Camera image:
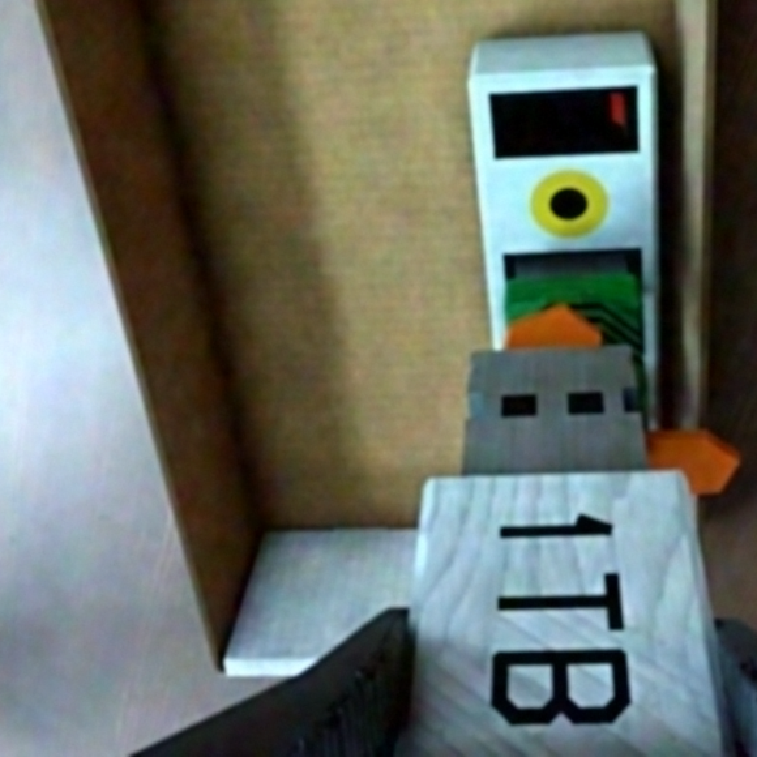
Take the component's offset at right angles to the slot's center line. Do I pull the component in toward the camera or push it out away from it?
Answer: Pull it in toward the camera, 12 mm.
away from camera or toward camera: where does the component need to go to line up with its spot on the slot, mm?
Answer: toward camera, 12 mm
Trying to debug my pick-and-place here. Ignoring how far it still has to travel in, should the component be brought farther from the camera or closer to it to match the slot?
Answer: Closer
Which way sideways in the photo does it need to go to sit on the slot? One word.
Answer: right
